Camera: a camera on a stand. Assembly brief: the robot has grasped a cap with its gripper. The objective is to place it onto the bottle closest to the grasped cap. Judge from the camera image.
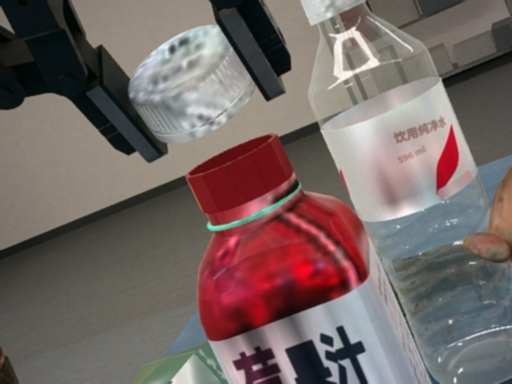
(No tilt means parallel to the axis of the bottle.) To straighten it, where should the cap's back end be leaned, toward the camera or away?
It should be leaned away from the camera.

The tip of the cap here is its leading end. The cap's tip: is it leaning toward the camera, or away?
away

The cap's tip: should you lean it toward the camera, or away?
toward

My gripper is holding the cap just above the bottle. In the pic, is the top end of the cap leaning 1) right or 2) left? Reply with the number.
2
